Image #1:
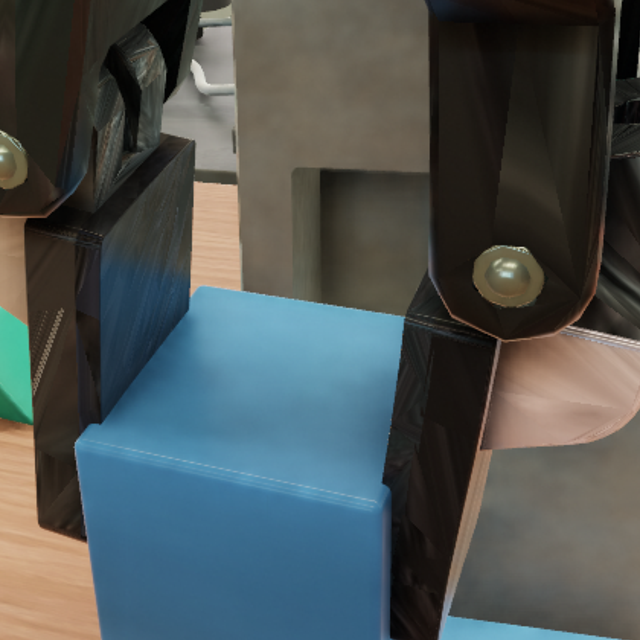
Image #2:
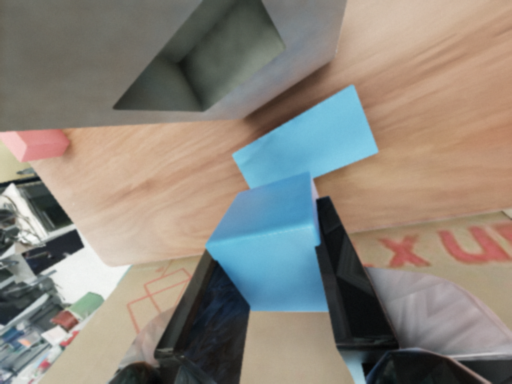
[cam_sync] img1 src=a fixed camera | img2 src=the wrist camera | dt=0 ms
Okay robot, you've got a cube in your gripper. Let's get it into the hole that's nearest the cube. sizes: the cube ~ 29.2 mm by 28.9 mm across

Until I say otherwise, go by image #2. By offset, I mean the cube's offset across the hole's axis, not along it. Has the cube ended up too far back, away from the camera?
Yes
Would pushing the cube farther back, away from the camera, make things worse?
Yes
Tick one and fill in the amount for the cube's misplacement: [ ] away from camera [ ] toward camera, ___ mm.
Away from camera, 2.1 mm
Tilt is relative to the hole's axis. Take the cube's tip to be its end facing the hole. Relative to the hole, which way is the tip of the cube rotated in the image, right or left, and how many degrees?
Right, 2.2 degrees
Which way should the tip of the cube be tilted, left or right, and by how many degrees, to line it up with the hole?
Left, 2.2 degrees
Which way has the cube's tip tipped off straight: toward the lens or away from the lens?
Toward the lens, by 9.9°.
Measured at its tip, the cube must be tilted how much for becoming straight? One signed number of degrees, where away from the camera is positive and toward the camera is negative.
+9.9°
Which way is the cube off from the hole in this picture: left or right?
left
